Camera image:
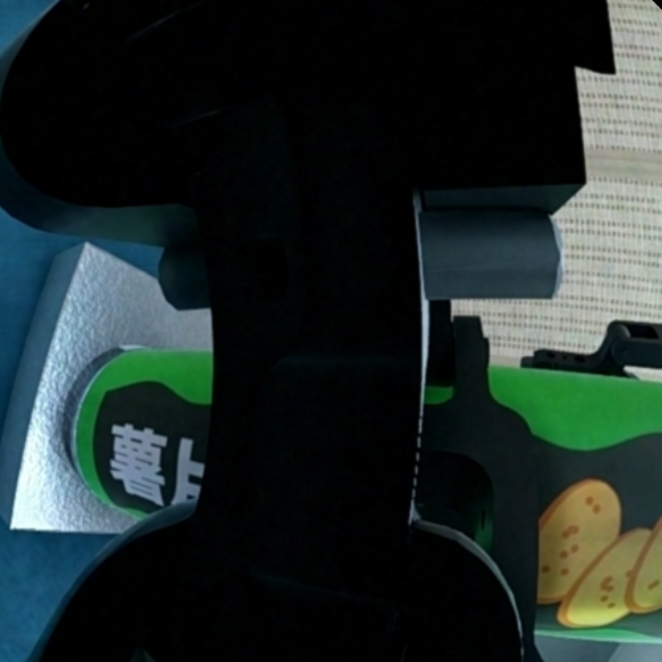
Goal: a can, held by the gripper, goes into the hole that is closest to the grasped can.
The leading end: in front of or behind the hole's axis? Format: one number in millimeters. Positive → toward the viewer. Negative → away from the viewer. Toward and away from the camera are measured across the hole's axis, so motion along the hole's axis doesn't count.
6

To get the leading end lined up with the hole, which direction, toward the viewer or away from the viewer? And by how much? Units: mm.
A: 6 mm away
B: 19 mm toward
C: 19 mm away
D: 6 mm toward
A

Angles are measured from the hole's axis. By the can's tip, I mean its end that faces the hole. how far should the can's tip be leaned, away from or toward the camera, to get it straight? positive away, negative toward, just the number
+5°

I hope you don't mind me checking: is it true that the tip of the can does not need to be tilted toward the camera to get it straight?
Yes

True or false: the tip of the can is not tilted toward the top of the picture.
True

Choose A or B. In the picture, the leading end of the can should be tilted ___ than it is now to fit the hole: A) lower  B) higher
B
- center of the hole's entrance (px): [130, 421]
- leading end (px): [139, 430]
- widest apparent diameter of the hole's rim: 151 px
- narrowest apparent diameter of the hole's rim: 123 px
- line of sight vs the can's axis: 42°
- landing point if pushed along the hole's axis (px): [119, 423]
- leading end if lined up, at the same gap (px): [151, 428]
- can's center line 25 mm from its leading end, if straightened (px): [178, 443]
